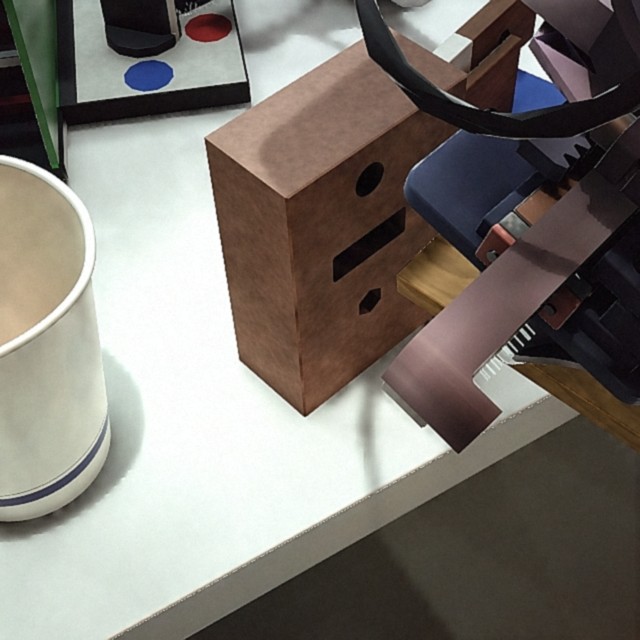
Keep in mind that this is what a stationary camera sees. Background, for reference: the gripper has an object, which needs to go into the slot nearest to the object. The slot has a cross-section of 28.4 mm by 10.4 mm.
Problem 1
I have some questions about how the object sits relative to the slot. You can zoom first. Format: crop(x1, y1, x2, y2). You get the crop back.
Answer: crop(270, 150, 460, 340)
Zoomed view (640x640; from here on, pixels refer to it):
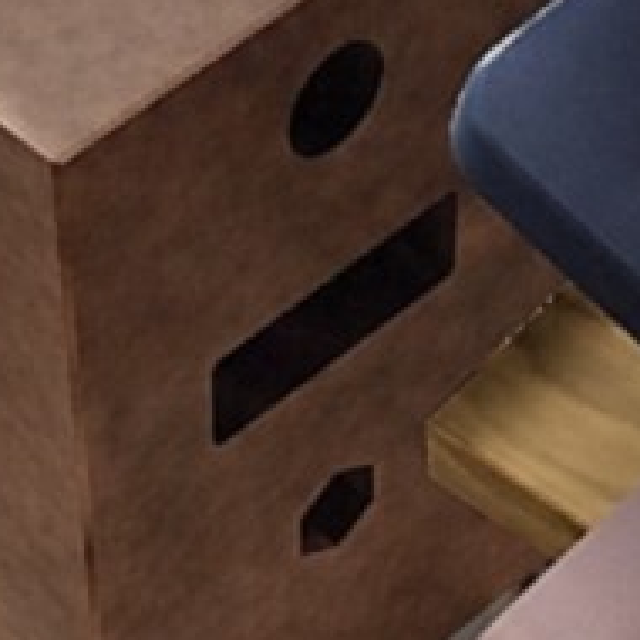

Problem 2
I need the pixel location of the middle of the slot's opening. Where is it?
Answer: [336, 317]

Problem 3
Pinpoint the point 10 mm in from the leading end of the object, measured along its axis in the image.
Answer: [622, 409]

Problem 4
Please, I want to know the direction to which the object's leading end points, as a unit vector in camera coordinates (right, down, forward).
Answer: [-0.73, -0.52, 0.44]

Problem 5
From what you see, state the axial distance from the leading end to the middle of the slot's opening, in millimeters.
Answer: 14 mm

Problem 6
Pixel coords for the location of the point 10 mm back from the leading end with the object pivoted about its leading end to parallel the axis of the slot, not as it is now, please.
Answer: [617, 413]

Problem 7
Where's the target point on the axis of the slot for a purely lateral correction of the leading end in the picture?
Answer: [459, 407]

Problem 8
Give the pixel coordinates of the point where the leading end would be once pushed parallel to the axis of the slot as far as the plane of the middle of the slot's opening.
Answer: [403, 259]

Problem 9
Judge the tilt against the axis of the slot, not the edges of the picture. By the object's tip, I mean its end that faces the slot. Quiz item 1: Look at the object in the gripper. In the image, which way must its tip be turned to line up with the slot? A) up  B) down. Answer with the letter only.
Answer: A

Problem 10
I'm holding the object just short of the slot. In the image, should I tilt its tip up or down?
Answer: Up

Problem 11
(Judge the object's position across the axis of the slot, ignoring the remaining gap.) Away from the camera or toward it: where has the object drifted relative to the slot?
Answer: Away from it

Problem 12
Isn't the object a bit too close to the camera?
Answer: No

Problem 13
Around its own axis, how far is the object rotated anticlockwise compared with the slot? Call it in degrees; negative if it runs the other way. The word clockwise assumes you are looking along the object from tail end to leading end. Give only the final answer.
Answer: 5

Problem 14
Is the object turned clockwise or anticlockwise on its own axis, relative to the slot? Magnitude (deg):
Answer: anticlockwise, 5 degrees
